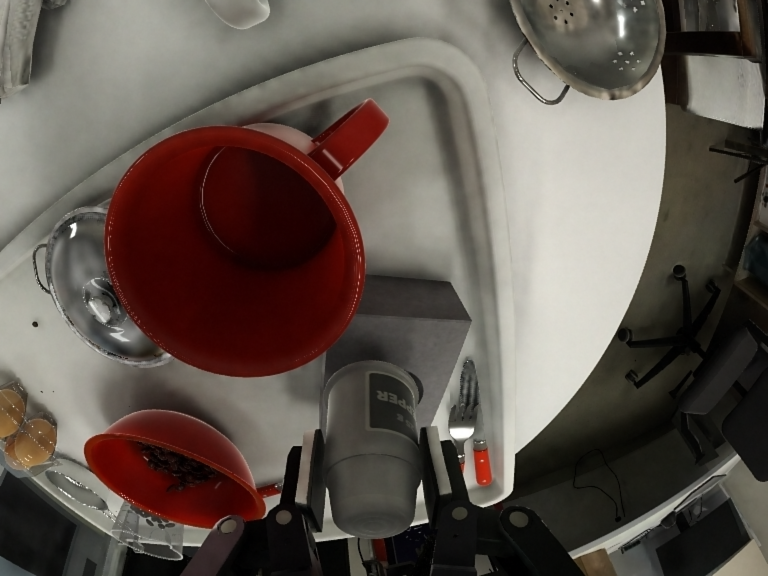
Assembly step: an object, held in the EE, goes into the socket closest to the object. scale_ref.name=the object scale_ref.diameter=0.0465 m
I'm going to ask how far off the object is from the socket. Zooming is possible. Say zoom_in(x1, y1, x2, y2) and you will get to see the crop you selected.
zoom_in(190, 176, 590, 576)
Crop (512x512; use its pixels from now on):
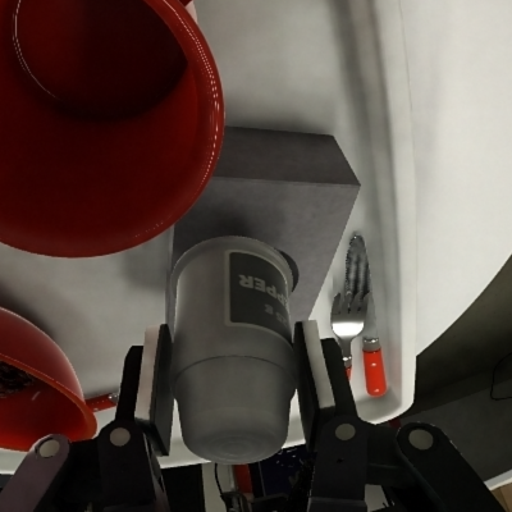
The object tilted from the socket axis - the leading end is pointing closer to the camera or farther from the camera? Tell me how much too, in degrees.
farther, 7.4°
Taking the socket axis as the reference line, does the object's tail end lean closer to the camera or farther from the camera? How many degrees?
closer, 7.4°
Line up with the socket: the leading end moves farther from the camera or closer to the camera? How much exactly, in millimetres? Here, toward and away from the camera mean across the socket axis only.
farther, 24.3 mm
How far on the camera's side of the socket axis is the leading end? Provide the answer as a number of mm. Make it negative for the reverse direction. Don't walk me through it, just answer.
24.3
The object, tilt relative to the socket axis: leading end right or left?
right
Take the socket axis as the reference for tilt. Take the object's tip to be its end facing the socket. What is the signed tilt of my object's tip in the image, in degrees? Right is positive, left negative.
4.3°
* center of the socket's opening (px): [246, 282]
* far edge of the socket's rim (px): [251, 313]
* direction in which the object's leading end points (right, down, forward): [-0.04, -0.41, 0.91]
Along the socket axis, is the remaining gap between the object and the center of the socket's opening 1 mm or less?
no
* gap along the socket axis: 19.9 mm
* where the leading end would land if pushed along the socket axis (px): [227, 247]
